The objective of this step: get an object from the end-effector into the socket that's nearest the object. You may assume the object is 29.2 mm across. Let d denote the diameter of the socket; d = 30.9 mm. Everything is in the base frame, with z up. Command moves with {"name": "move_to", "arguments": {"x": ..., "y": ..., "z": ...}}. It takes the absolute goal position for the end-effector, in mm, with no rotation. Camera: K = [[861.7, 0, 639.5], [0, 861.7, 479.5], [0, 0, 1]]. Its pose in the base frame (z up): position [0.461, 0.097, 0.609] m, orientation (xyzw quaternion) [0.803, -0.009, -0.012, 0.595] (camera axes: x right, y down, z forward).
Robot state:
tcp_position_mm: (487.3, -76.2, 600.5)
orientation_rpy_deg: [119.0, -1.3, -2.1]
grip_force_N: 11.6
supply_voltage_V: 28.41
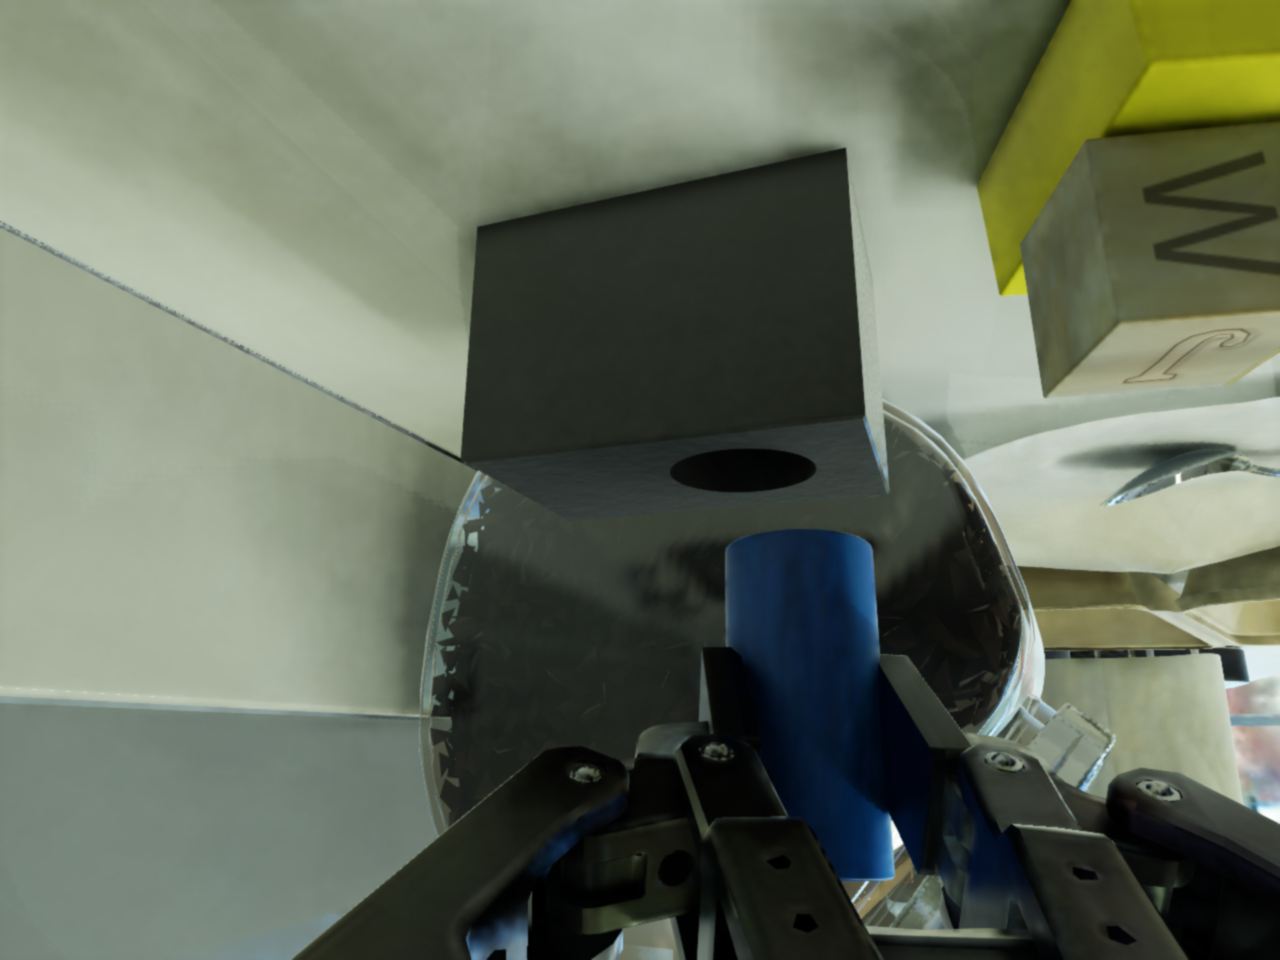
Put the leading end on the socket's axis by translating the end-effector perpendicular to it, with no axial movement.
{"name": "move_to", "arguments": {"x": 477.1, "y": -80.8, "z": 600.5}}

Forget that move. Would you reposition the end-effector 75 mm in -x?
{"name": "move_to", "arguments": {"x": 412.3, "y": -76.2, "z": 600.5}}
